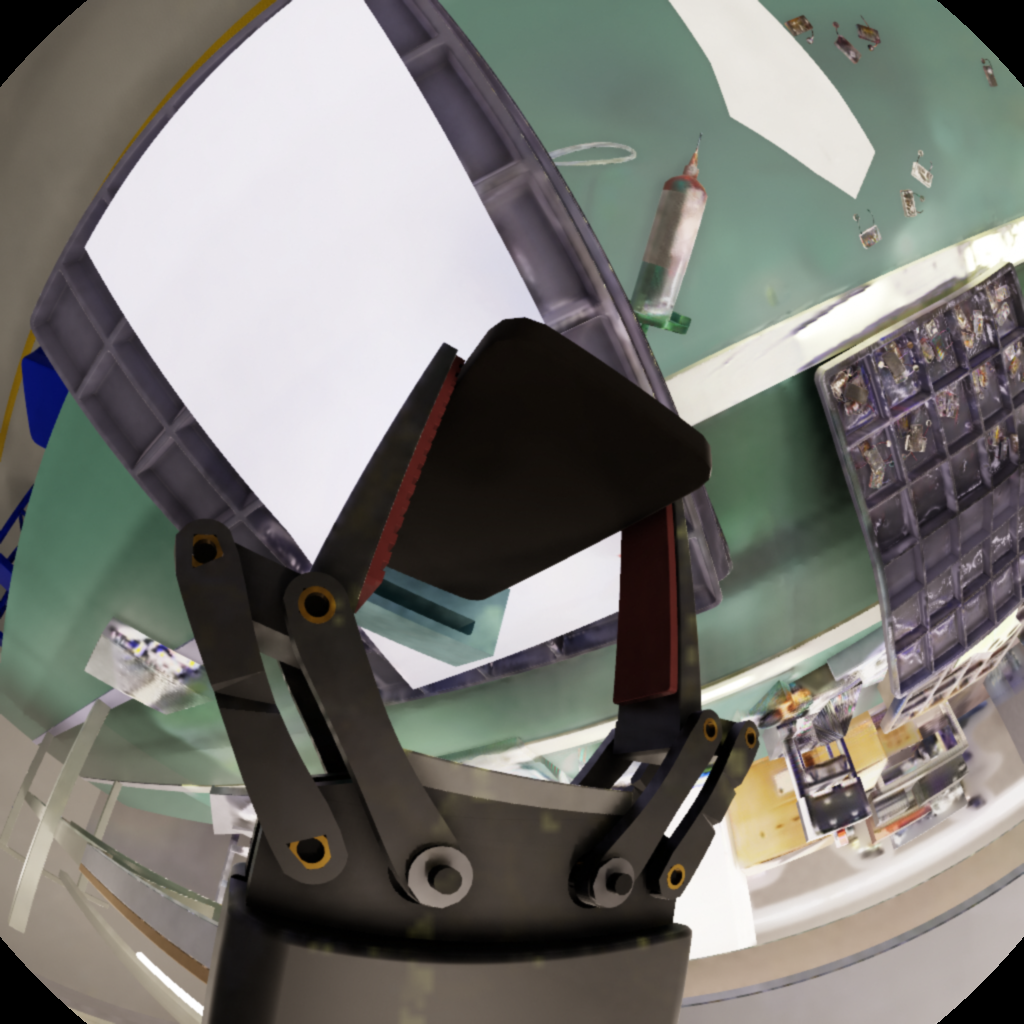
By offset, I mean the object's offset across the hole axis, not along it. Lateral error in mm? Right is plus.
-6.2 mm

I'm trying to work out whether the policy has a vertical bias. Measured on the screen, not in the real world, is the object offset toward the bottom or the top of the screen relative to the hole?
Top

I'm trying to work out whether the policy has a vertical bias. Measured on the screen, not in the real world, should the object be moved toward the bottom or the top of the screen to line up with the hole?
Bottom

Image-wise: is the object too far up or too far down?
Too far up

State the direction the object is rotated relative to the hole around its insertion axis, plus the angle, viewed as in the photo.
counterclockwise, 3°
